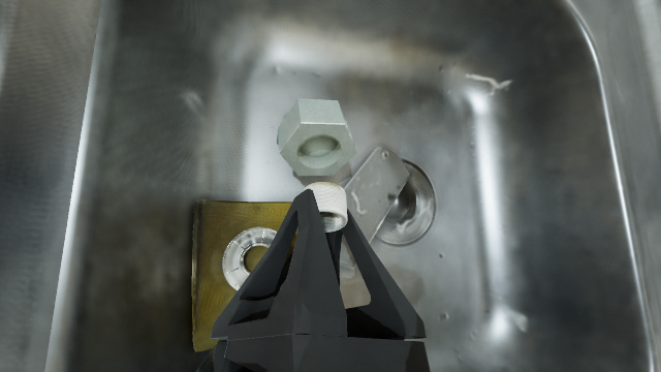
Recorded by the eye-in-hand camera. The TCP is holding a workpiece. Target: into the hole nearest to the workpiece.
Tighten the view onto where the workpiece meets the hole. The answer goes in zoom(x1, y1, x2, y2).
zoom(260, 100, 400, 240)
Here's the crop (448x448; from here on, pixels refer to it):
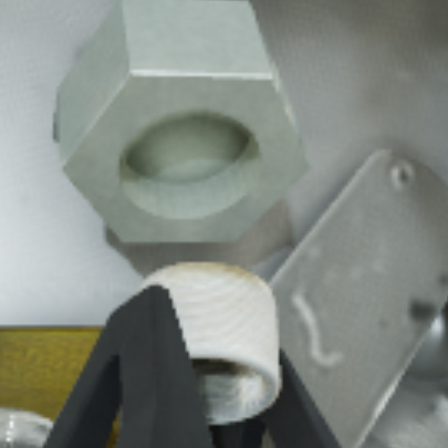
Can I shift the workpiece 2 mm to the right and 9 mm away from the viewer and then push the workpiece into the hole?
Not yet. That move goes the wrong way. Swing the workpiece's tail end 8.9° to the right, pivoting on its leading end. Move the workpiece 2 mm to the right and 9 mm toward the viewer. Then slide it straight in.
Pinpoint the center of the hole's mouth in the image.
(190, 169)
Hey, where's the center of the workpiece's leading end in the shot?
(204, 304)
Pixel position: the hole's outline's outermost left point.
(119, 181)
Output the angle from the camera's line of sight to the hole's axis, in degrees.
42.9
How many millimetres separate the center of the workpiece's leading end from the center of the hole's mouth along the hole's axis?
32 mm
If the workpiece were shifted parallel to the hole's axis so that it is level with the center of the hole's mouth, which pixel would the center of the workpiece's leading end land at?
(185, 197)
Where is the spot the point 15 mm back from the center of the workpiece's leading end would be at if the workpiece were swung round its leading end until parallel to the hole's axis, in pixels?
(214, 366)
